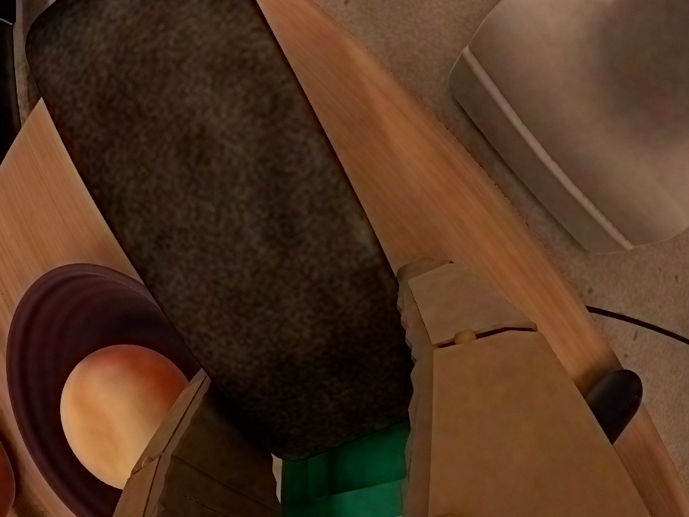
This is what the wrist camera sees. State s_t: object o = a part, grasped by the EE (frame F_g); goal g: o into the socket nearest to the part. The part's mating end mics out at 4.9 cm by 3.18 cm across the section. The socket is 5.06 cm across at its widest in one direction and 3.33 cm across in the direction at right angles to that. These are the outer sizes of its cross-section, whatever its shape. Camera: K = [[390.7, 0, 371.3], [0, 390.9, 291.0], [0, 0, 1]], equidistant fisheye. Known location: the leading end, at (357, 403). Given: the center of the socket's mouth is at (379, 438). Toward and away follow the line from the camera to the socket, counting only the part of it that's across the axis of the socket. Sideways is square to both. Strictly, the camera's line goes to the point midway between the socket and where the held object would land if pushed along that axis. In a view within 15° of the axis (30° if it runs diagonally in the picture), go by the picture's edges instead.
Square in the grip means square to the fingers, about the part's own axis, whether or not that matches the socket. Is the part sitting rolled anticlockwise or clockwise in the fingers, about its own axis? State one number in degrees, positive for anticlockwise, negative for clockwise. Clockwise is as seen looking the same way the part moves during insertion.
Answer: 6
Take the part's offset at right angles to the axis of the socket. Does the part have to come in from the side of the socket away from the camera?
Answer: Yes
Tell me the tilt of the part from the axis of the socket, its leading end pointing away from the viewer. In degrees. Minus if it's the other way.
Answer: -10
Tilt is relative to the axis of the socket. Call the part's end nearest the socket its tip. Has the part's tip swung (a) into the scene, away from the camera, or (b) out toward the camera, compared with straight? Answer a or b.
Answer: b
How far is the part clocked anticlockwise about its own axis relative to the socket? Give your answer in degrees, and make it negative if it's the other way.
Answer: 6
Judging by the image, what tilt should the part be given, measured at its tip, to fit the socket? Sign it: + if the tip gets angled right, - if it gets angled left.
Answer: -2°
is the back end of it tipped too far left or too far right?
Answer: left
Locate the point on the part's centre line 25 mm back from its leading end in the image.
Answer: (317, 339)
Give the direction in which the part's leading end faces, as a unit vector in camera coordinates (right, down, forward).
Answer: [0.40, 0.81, 0.43]
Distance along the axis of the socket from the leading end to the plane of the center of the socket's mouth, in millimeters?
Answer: 19.0 mm
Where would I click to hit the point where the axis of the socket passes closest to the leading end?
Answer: (359, 406)
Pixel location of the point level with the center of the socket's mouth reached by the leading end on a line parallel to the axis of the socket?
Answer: (377, 435)
